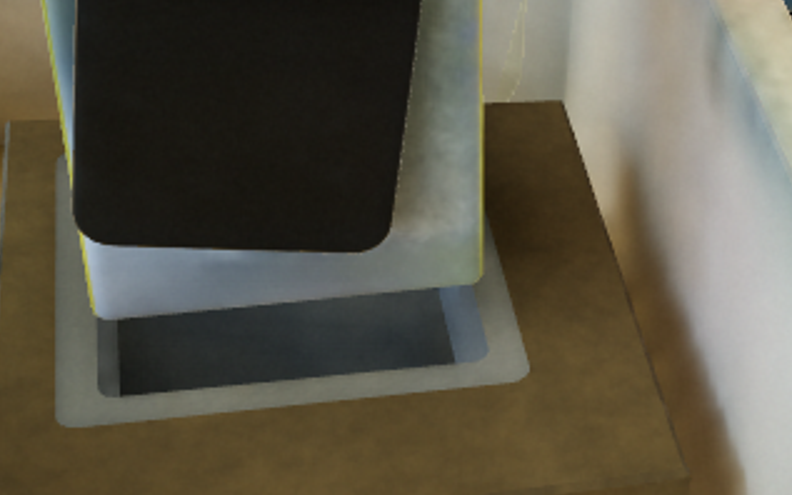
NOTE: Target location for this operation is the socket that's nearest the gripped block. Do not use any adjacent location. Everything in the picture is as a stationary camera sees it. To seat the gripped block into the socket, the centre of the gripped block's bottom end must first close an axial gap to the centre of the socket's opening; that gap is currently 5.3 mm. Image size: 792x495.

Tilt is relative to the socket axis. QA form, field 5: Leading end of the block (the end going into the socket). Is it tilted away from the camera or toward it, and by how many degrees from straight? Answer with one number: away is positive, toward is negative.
-7°

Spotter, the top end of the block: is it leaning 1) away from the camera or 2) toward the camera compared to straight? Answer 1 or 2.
1

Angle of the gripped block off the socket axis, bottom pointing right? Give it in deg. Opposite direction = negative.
1

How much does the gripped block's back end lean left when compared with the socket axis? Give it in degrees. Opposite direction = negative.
1

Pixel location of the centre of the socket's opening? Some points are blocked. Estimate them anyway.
[286, 261]

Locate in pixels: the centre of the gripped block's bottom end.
[281, 212]

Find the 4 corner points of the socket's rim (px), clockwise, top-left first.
[93, 168], [440, 151], [491, 360], [94, 399]

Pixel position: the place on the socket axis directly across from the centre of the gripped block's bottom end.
[283, 215]
